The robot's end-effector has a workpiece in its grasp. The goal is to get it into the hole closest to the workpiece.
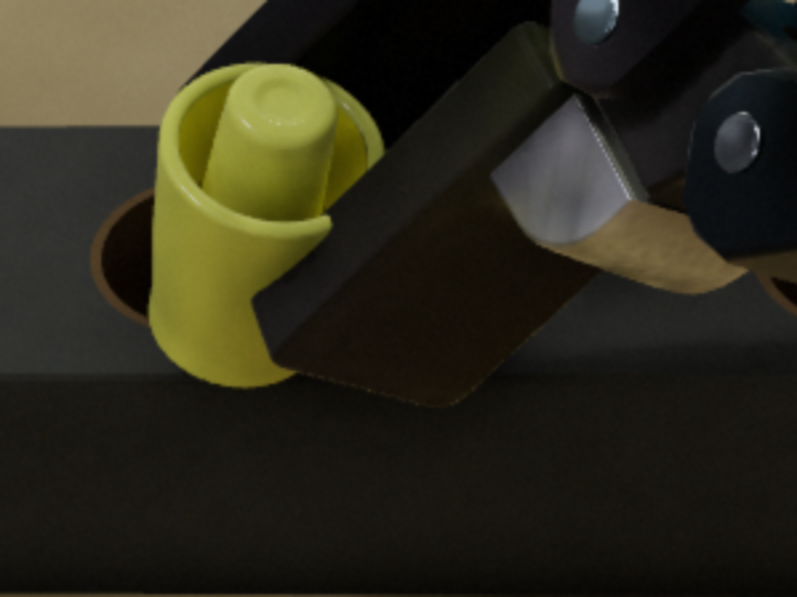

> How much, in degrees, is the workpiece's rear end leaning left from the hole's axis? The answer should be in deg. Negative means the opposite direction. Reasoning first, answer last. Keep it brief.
Lower end at (235, 318)
20 mm back along its center line: (269, 166)
If it were straight, that would be at (225, 136)
The difference has a component of 41.5 px right
At about 12.24 px/mm, that's 41.5 / 12.24 = 3.4 mm
Its rear end leans asin(3.4 / 20) = 10° that way, so its lower end points left
So: -10
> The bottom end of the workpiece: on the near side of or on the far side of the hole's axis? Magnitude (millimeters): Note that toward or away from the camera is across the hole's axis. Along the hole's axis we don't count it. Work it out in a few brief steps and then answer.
Lower end at (235, 318), hole at (212, 254)
Gap along the axis ≈ 4.4 mm
Pushed straight in, it lands at (237, 357)
Its miss has a component of 103.8 px to the near side
Scale that way ≈ 7.75 px/mm
Offset = 103.8 / 7.75 = 13.4 mm
So: Near side, 13.4 mm
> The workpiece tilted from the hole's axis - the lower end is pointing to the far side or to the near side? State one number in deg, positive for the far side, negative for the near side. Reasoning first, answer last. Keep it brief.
If it were straight, the workpiece would be seen about 48° from end-on
It's seen about 39° from end-on
Its rear end leans 48 - 39 = 9° to the near side, so its lower end points to the far side
So: +9
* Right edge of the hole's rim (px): (324, 248)
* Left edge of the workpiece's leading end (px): (148, 313)
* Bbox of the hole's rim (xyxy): [101, 182, 324, 329]
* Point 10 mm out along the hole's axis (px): (208, 167)
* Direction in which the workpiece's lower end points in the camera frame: [-0.13, 0.66, 0.73]
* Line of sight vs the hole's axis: 49 degrees
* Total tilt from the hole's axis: 14 degrees
